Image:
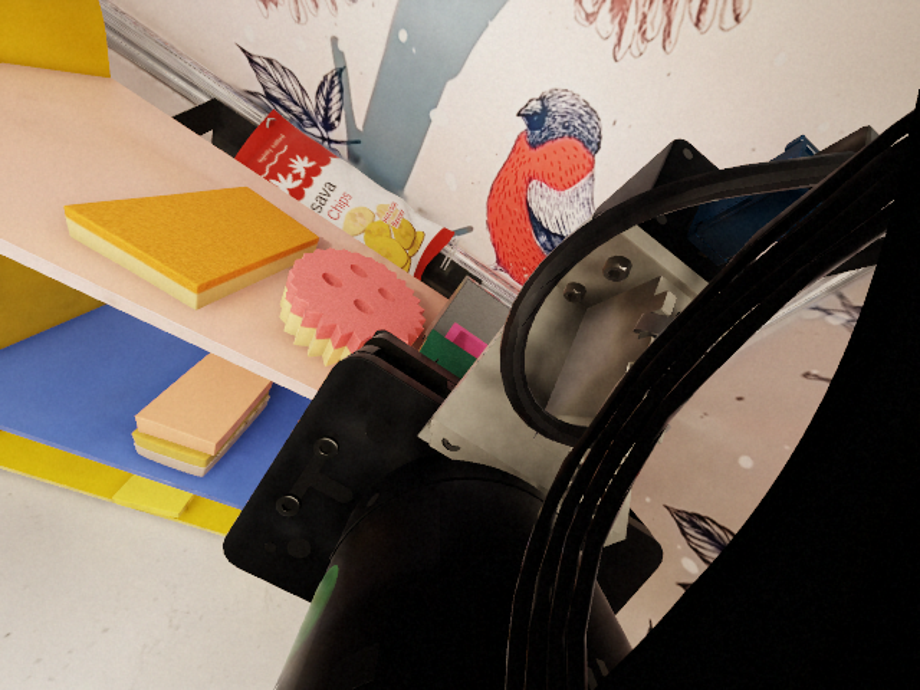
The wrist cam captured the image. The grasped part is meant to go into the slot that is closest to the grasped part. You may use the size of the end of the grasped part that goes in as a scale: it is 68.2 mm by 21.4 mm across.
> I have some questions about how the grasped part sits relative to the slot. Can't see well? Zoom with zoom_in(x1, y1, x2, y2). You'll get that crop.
zoom_in(330, 220, 540, 430)
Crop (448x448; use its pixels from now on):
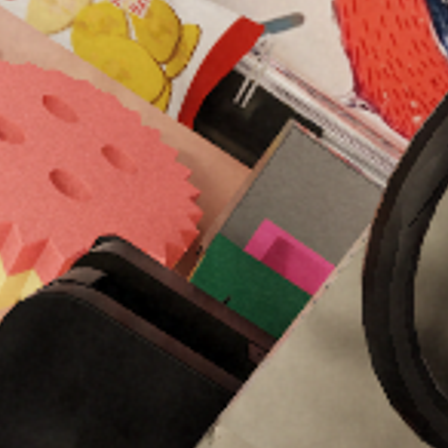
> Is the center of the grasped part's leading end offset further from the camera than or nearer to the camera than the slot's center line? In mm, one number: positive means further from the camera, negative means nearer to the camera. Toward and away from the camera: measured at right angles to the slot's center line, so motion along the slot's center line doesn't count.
-6.0
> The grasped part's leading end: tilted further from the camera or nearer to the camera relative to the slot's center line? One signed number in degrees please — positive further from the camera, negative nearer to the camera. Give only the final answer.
0.8
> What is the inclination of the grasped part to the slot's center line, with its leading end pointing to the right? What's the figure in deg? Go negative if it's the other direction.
3.5
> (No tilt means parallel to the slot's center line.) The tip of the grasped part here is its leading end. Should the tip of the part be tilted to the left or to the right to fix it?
The tip should be tilted to the left.
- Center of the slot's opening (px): [331, 304]
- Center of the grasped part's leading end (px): [275, 299]
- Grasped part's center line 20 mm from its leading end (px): [272, 319]
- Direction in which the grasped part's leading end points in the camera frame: [0.05, -0.31, 0.95]
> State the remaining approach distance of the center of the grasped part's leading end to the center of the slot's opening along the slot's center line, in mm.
Can't tell exactly at this size: roughly 0 to 18 mm. A closer look would settle it.
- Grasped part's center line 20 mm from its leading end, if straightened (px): [275, 319]
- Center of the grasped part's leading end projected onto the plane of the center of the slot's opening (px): [275, 298]
